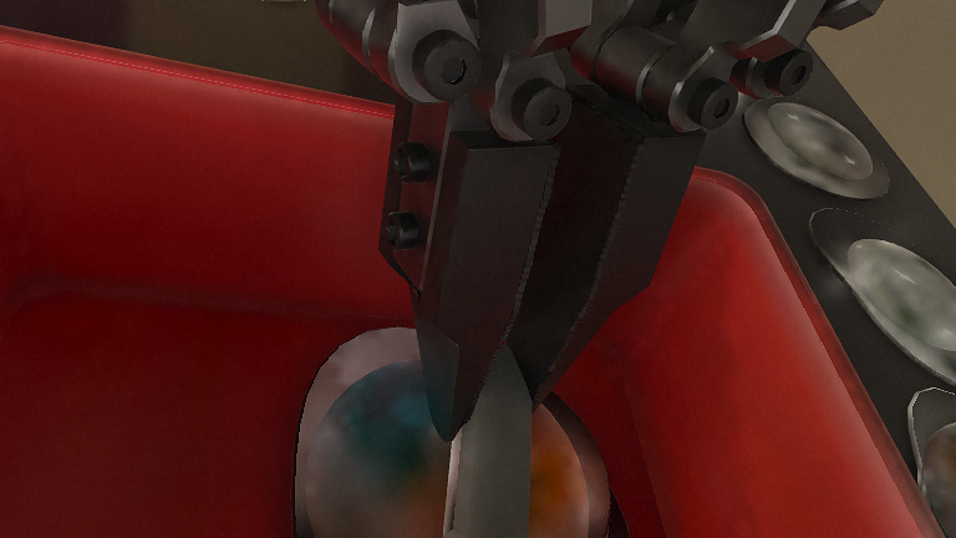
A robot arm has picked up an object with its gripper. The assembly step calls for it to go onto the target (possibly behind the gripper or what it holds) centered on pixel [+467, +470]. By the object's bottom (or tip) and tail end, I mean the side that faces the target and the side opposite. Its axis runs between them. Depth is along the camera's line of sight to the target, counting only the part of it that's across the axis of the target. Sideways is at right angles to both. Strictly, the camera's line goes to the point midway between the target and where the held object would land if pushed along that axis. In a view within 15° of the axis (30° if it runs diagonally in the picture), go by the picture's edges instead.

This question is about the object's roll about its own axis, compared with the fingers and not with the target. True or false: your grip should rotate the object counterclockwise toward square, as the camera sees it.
True
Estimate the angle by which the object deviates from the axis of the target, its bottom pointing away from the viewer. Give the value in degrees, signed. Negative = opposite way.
5.1
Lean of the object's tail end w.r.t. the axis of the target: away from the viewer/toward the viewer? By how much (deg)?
toward, 5.1 degrees
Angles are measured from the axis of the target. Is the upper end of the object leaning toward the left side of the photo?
No
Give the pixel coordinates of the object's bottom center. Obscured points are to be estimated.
(482, 450)
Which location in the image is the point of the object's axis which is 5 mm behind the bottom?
(492, 441)
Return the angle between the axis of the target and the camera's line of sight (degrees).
30.6 degrees
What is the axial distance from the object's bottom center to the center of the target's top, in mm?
8.8 mm
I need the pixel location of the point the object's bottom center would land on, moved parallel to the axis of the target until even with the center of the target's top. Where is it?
(467, 472)
